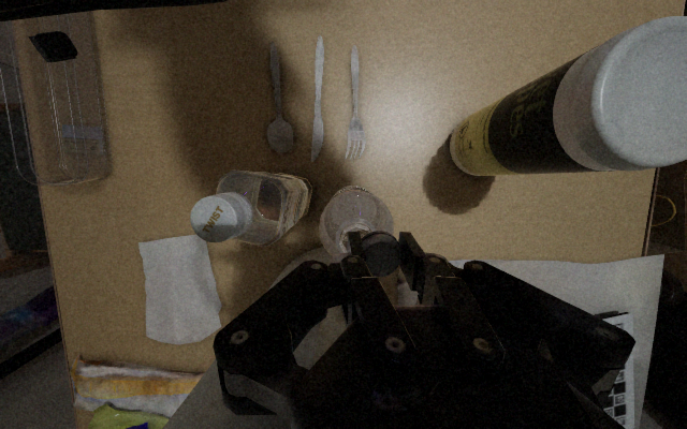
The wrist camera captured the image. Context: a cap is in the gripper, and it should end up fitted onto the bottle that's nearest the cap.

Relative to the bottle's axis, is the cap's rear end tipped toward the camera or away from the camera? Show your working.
Leading end at (378, 251)
10 mm back along its center line: (380, 258)
If it were straight, that would be at (379, 256)
The difference has a component of 2.8 px away from the camera
At about 1.53 px/mm, that's 2.8 / 1.53 = 1.8 mm
Its rear end leans asin(1.8 / 10) = 10° that way, so its leading end points toward the camera
Final answer: away

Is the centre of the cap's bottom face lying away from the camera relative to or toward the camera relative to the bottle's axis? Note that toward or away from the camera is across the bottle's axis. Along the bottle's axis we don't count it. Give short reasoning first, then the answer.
Leading end at (378, 251), bottle at (357, 242)
Gap along the axis ≈ 5.4 mm
Pushed straight on, it lands at (377, 249)
Its miss has a component of 11.8 px away from the camera
Scale that way ≈ 1.41 px/mm
Offset = 11.8 / 1.41 = 8.4 mm
Final answer: away

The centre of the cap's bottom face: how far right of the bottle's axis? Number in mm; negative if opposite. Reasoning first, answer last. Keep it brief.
Leading end at (378, 251), bottle at (357, 242)
Gap along the axis ≈ 5.4 mm
Pushed straight on, it lands at (377, 249)
Its miss has a component of 17.3 px right
Scale that way ≈ 1.45 px/mm
Offset = 17.3 / 1.45 = 11.9 mm
Final answer: 11.9

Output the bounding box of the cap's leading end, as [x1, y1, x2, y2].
[356, 230, 399, 271]

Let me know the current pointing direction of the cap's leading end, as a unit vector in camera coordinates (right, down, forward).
[-0.04, -0.31, 0.95]
